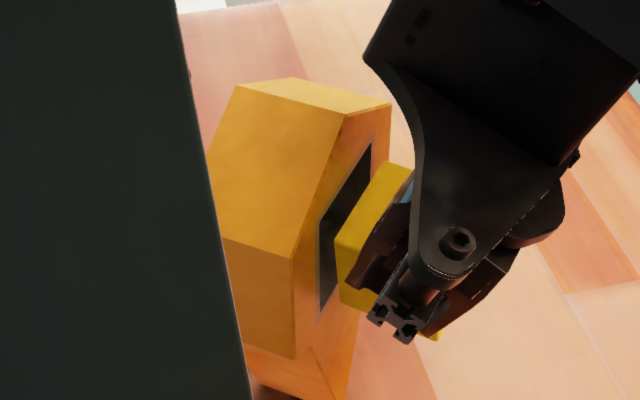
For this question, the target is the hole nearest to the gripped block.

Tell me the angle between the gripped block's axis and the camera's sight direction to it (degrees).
73 degrees

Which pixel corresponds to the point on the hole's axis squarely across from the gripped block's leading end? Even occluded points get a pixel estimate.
(358, 231)

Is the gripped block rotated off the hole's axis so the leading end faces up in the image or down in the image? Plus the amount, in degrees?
Up, 4 degrees

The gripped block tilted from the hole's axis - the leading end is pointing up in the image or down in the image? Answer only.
Up

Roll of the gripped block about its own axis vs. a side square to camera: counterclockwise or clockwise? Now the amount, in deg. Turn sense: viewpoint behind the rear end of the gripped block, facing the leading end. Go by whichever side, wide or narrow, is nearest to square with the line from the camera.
Clockwise, 33 degrees

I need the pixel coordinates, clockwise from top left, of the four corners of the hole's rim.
(371, 141), (368, 231), (319, 313), (319, 222)

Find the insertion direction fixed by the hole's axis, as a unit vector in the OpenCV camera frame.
[-0.91, -0.27, 0.30]

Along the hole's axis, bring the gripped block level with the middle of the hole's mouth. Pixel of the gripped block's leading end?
(348, 227)

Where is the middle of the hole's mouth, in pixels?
(345, 227)

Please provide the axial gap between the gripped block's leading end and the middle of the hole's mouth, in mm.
3.6 mm

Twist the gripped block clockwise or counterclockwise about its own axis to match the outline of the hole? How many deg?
Clockwise, 10 degrees

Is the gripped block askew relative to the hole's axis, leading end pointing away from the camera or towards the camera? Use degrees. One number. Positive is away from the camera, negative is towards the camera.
2

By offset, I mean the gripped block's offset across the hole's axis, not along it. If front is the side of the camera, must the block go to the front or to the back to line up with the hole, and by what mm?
To the front, 2.8 mm.
